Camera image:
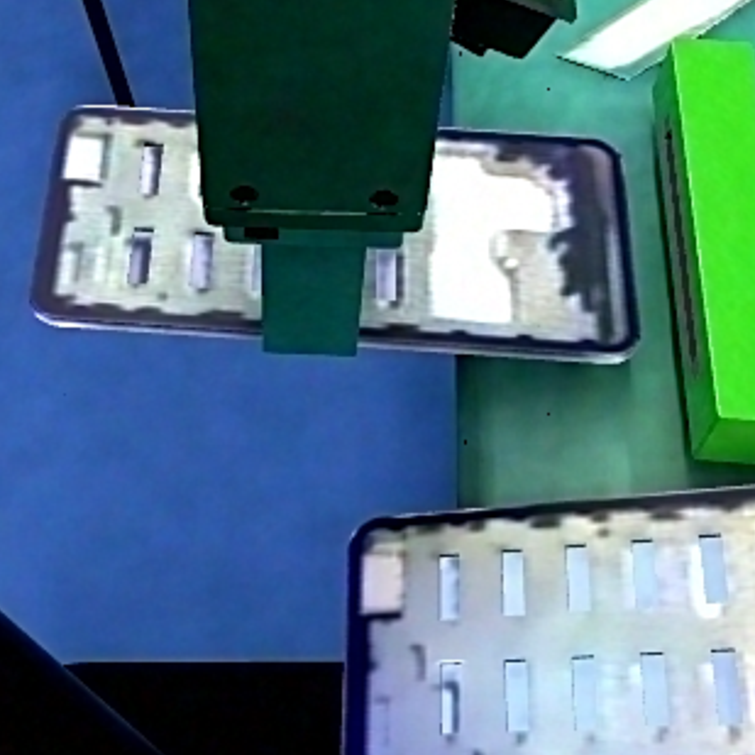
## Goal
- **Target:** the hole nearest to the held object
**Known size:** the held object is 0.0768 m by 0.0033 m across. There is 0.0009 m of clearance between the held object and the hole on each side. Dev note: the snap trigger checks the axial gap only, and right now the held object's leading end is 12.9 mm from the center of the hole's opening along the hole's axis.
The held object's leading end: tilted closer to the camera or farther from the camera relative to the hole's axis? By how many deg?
0°
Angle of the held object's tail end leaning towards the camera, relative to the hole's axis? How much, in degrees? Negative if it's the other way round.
0
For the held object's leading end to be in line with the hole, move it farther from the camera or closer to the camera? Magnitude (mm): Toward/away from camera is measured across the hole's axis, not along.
Unclear from this view: somewhere between 7.0 mm closer and 4.0 mm farther. I'd look again from closer, or from another side.
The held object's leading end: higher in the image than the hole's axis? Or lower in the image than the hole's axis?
Lower
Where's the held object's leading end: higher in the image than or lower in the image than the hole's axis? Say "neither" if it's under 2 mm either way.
Lower
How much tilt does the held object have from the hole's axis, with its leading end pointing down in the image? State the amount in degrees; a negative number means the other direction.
0
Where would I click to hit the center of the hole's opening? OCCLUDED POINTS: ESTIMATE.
(680, 240)
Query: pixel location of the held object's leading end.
(631, 246)
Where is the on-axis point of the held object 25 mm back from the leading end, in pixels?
(541, 240)
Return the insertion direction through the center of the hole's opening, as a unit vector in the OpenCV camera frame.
[1.00, 0.08, -0.03]
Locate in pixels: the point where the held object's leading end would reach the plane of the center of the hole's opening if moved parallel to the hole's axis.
(678, 250)
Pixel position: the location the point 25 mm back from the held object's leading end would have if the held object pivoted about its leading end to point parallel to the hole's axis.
(541, 240)
